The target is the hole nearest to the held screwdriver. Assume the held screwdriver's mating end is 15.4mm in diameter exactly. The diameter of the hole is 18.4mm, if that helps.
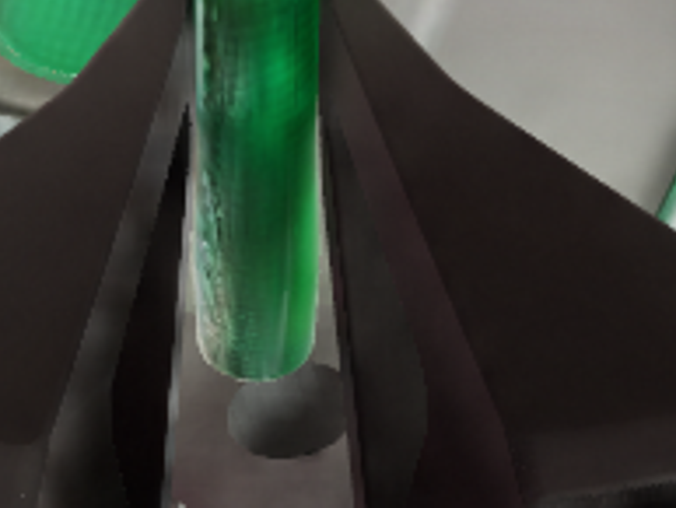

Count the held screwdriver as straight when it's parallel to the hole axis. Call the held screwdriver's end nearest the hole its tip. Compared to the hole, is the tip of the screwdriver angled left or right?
Left.

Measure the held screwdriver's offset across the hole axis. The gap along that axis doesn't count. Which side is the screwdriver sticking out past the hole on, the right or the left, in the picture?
left

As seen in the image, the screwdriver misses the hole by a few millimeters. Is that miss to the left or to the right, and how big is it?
To the left, 2 mm
